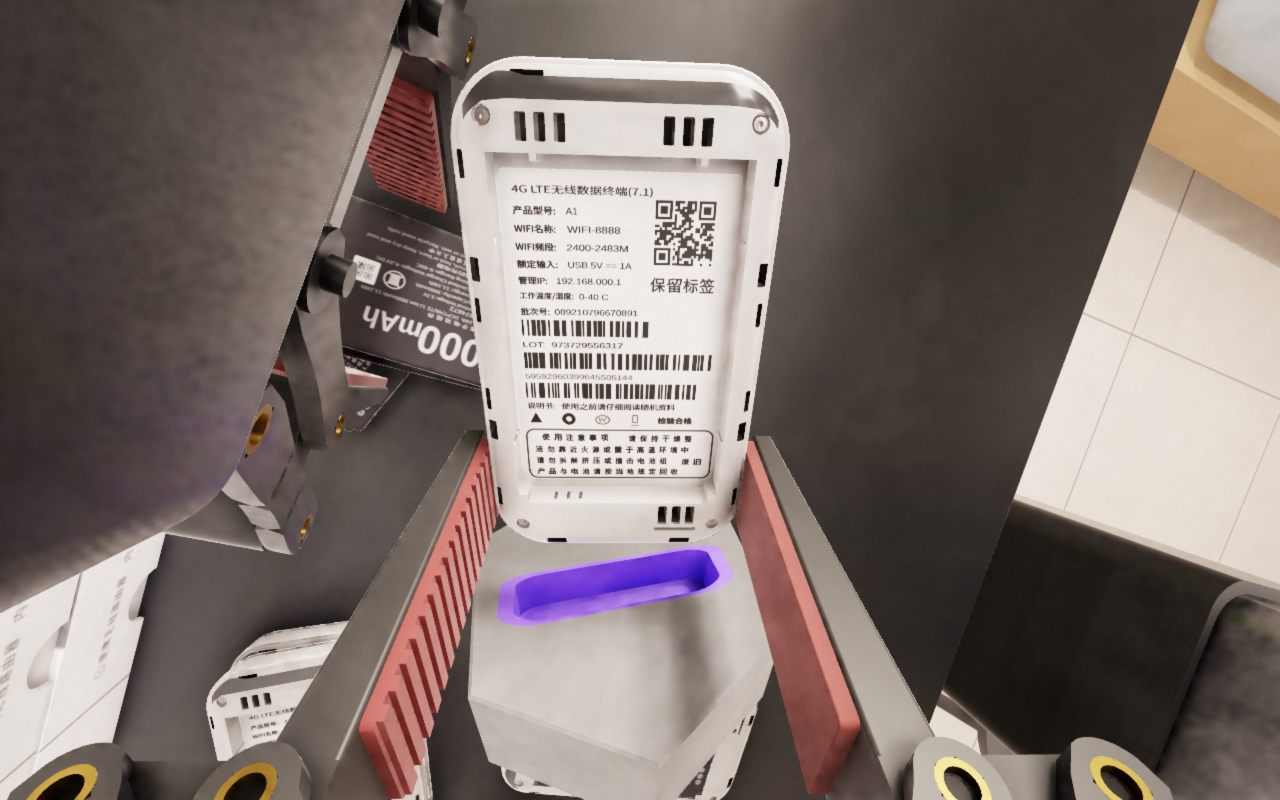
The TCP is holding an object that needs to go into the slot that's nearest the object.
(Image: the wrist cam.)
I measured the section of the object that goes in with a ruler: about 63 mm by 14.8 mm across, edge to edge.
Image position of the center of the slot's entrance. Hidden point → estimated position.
[618, 582]
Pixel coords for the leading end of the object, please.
[618, 533]
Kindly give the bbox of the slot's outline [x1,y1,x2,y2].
[513, 549, 719, 619]
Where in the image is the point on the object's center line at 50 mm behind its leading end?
[619, 366]
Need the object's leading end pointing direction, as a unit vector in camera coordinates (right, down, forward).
[-0.03, 0.90, 0.45]
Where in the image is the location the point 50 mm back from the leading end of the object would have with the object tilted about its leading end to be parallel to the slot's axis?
[619, 380]
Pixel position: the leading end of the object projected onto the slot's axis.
[618, 525]
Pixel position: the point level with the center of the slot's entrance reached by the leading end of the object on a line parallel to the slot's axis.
[618, 590]
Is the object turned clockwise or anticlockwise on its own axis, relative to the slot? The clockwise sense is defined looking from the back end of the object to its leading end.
clockwise
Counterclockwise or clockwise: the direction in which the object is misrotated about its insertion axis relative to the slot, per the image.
clockwise
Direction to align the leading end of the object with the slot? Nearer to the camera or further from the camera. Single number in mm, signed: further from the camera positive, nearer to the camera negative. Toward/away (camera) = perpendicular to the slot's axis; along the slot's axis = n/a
+3
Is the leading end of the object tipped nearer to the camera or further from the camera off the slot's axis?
nearer
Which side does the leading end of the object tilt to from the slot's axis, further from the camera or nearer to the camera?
nearer
